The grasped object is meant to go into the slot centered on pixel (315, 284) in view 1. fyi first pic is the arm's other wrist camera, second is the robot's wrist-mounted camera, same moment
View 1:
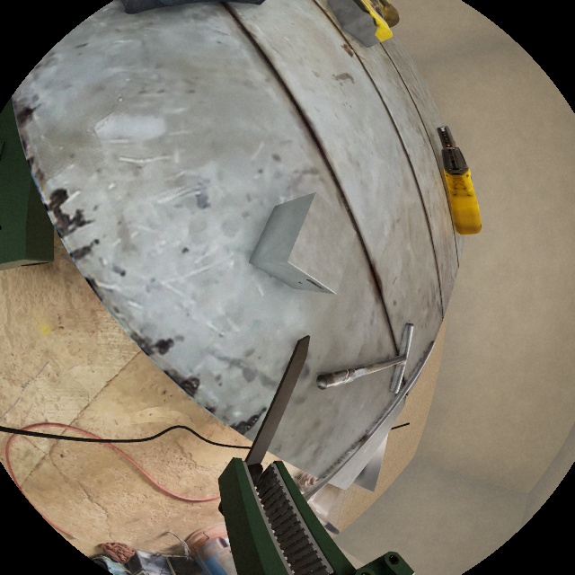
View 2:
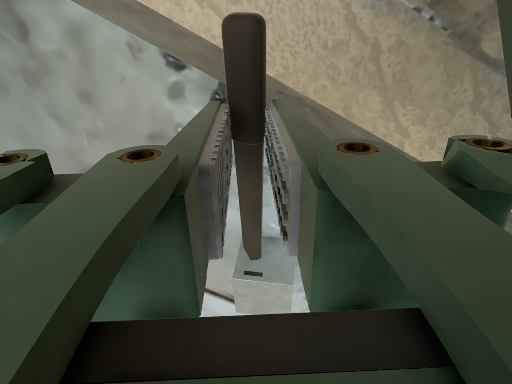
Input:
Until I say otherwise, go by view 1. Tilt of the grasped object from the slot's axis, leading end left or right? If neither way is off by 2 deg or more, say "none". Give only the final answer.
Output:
none
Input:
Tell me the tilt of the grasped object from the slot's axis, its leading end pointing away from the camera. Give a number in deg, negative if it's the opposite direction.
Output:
-1
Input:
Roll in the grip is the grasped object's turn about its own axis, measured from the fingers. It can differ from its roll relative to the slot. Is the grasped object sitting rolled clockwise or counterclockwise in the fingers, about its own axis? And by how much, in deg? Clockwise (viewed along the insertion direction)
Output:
clockwise, 21 deg
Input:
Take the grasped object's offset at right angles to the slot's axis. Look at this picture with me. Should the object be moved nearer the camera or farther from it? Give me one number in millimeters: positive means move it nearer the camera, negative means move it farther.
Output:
-8.3 mm
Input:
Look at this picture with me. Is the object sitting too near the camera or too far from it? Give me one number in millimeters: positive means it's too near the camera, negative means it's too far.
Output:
+8.3 mm
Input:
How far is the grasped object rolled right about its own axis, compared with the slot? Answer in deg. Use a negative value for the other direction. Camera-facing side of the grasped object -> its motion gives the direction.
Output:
11
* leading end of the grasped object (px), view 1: (308, 335)
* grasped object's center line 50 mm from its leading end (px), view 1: (270, 425)
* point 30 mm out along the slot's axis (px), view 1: (295, 337)
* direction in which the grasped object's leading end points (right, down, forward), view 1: [0.37, -0.91, 0.18]
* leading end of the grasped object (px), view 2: (252, 259)
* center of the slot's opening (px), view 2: (253, 273)
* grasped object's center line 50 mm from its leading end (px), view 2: (249, 190)
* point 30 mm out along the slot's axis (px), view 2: (251, 242)
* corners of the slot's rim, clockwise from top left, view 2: (244, 270), (263, 272), (262, 276), (243, 274)
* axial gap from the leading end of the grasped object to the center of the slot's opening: 27.0 mm
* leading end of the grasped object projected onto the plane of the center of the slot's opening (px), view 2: (253, 287)
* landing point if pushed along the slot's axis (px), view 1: (326, 284)
